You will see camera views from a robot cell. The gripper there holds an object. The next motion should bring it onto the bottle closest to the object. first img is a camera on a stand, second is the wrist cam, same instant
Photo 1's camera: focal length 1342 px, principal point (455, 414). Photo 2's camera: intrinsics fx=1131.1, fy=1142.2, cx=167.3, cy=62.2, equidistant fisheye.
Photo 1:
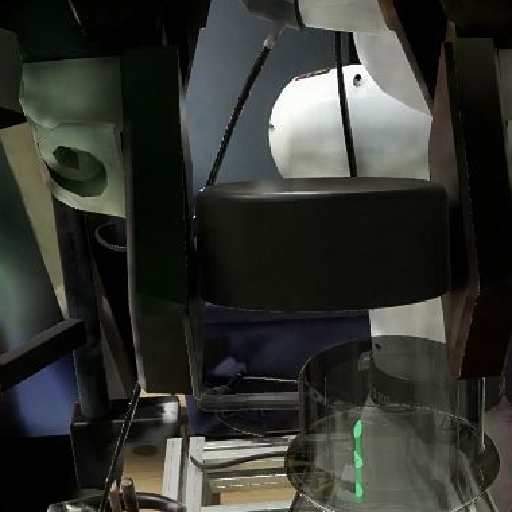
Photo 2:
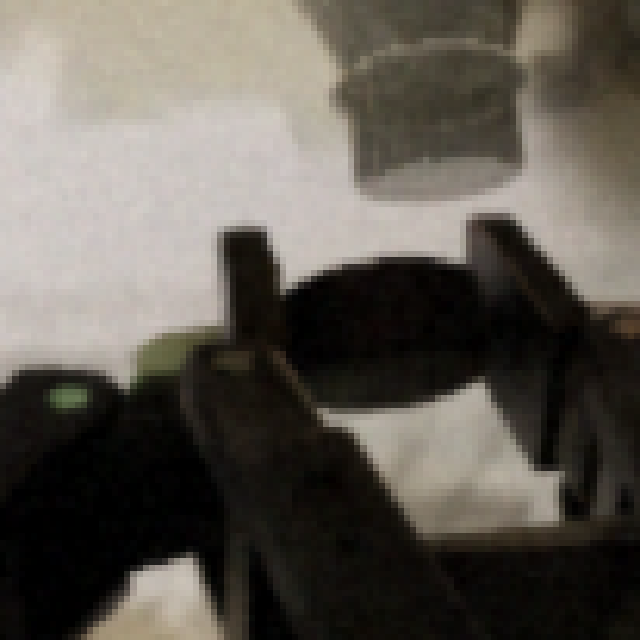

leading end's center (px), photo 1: (326, 291)
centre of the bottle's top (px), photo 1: (390, 368)
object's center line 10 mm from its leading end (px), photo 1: (322, 208)
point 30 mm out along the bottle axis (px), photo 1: (385, 143)
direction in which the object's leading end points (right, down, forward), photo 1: [0.02, 0.97, 0.24]
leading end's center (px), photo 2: (377, 299)
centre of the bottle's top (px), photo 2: (439, 183)
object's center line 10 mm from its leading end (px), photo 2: (386, 365)
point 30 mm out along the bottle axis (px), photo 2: (456, 397)
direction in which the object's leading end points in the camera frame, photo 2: [-0.04, -0.83, 0.56]
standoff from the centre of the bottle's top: 14 mm
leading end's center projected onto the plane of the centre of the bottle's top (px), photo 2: (371, 201)
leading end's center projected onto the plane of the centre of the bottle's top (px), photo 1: (331, 400)
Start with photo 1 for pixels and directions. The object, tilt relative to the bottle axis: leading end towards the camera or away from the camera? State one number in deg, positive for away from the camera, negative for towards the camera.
-12
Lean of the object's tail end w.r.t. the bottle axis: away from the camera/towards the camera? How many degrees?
12° away
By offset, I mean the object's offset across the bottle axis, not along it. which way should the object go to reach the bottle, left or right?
right
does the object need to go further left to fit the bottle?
no
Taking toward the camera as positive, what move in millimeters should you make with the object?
-9 mm
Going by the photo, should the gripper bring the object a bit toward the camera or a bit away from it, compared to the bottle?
A bit away from the camera, 9 mm.
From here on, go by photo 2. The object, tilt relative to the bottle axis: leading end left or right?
left
